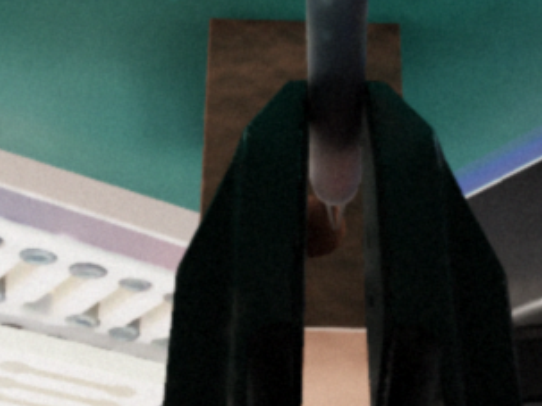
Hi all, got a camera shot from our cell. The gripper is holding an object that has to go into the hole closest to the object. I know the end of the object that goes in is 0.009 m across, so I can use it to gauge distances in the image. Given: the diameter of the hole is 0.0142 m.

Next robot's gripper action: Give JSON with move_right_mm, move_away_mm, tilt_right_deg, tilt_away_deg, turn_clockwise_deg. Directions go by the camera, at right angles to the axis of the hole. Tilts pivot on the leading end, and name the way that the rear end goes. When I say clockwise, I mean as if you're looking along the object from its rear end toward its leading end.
{"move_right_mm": -4.9, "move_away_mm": 2.6, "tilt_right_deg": 3, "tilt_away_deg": 9, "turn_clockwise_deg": 0}
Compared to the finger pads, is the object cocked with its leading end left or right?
Right
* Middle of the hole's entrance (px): [310, 226]
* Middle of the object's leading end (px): [335, 227]
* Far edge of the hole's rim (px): [315, 195]
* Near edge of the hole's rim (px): [306, 257]
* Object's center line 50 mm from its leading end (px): [336, 121]
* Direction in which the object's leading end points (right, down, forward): [0.06, 0.32, 0.95]
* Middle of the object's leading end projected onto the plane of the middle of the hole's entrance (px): [333, 240]
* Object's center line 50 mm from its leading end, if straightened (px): [359, 80]
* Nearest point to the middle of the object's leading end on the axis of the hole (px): [312, 212]
